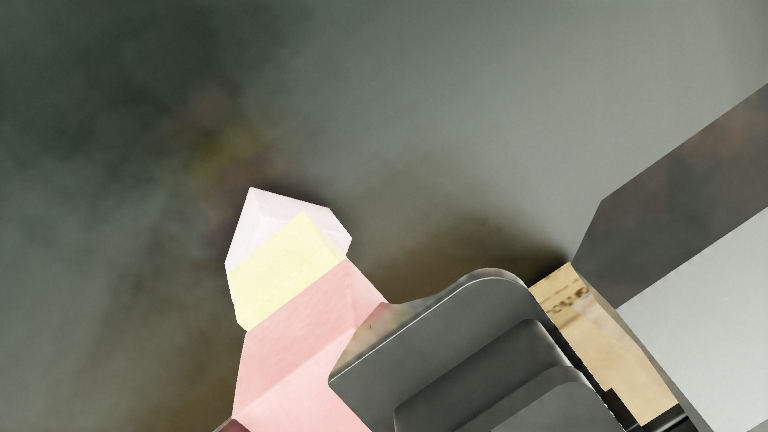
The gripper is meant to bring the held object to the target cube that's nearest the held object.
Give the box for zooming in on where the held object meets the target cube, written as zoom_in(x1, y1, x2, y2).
zoom_in(180, 122, 490, 432)
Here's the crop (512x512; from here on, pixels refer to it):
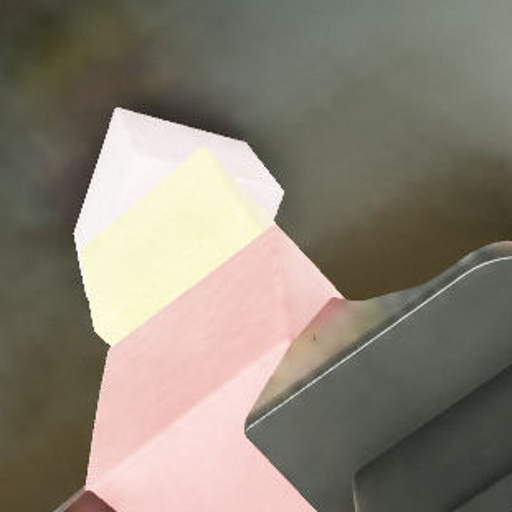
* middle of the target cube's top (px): (226, 326)
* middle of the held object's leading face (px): (260, 355)
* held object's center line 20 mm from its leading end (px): (267, 429)
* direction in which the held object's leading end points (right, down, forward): [-0.12, -0.36, 0.92]
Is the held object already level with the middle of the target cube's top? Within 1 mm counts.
no
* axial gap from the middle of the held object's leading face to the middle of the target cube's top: 19.2 mm
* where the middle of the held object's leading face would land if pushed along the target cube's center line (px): (234, 301)
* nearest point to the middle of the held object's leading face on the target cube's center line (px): (251, 382)
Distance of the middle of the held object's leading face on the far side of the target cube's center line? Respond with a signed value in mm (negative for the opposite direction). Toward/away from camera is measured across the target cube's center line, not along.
-4.2
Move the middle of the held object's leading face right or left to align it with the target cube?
left
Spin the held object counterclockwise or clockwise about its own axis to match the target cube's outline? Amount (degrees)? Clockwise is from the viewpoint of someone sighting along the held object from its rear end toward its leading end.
1 degree clockwise
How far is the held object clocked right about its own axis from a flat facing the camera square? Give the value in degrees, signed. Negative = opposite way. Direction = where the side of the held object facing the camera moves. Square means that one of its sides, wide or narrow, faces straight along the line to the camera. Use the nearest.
-35
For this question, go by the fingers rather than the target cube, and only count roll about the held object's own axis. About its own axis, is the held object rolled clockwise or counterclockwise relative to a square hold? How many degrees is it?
1 degree counterclockwise
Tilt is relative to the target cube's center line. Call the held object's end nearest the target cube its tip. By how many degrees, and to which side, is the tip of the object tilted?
11° to the right
